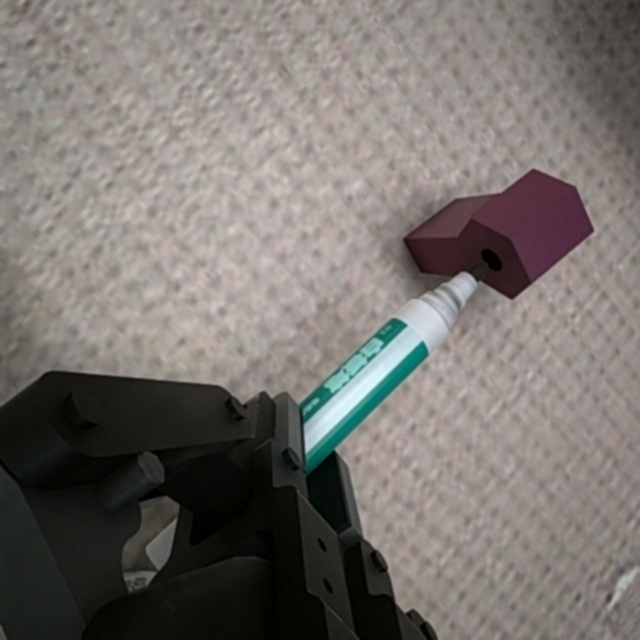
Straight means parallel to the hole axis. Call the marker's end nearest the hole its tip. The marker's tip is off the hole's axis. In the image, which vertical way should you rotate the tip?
Down
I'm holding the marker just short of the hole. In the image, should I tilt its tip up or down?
Down
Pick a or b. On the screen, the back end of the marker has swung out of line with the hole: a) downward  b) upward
a
